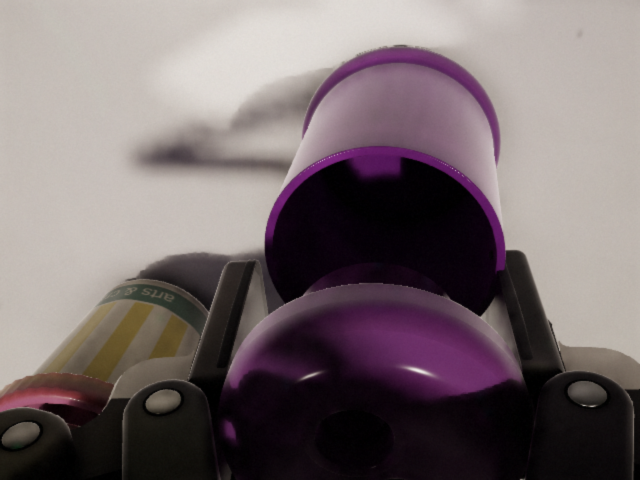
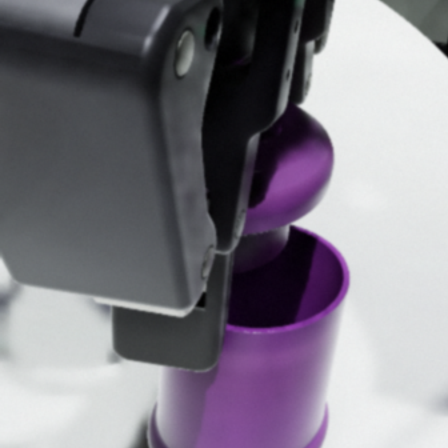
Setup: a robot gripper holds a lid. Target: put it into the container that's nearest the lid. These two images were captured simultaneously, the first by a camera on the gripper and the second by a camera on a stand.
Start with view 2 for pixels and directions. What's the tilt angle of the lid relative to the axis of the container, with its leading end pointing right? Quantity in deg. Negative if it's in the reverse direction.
2
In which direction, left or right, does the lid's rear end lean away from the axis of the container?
left
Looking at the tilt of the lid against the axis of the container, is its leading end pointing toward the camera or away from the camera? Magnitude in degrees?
away, 4 degrees
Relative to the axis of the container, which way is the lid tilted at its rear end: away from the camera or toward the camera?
toward
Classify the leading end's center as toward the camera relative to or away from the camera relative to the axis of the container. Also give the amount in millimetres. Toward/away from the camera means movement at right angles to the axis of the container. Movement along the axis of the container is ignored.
away, 2.9 mm
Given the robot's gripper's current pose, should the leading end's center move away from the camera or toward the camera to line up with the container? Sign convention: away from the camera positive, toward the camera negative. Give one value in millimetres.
-2.9
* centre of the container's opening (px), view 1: [382, 258]
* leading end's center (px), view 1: [375, 332]
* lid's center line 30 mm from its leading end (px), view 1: [372, 466]
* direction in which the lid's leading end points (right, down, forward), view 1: [0.08, -0.52, 0.85]
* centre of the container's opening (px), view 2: [262, 270]
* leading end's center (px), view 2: [225, 232]
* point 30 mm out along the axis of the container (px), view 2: [275, 166]
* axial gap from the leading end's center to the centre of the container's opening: 8.8 mm
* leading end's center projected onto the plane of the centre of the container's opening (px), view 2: [222, 261]
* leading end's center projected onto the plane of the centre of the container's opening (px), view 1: [379, 304]
